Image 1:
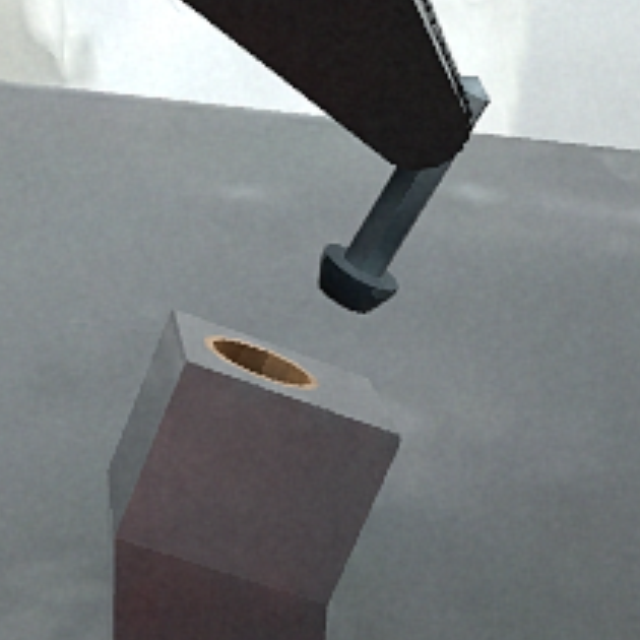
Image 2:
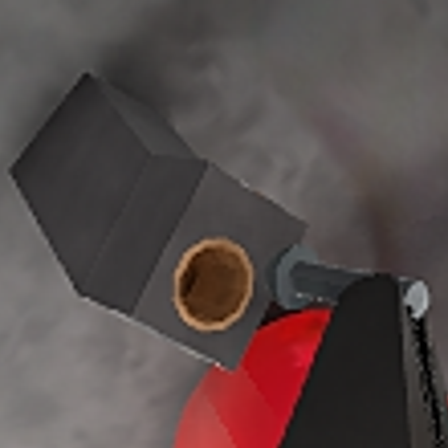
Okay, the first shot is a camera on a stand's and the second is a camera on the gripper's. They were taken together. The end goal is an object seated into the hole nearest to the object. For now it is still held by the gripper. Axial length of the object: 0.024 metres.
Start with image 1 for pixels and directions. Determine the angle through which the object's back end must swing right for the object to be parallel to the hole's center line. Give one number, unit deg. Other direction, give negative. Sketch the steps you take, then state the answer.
Leading end at [341, 300]
20 mm back along its center line: [455, 112]
If it were straight, that would be at [429, 94]
The difference has a component of 29.7 px right
At about 11.52 px/mm, that's 29.7 / 11.52 = 2.6 mm
Its back end leans asin(2.6 / 20) = 7° that way, so its leading end points left
Answer: -7
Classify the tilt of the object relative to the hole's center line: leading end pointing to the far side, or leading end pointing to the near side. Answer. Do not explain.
far side
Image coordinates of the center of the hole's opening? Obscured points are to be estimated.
[261, 362]
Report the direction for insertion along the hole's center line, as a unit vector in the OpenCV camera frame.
[-0.38, 0.88, 0.27]
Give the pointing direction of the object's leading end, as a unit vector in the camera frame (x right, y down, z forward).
[-0.48, 0.78, 0.40]
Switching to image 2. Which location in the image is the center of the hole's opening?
[213, 284]
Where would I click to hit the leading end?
[277, 273]
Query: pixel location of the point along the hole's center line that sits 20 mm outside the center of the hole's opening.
[295, 310]
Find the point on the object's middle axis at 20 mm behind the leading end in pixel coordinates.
[399, 297]
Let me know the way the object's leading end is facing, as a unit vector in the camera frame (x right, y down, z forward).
[-0.71, -0.15, 0.69]
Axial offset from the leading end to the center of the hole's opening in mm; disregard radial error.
8.5 mm
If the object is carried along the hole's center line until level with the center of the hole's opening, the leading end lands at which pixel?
[243, 264]
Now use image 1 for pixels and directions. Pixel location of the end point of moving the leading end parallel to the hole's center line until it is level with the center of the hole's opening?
[305, 384]
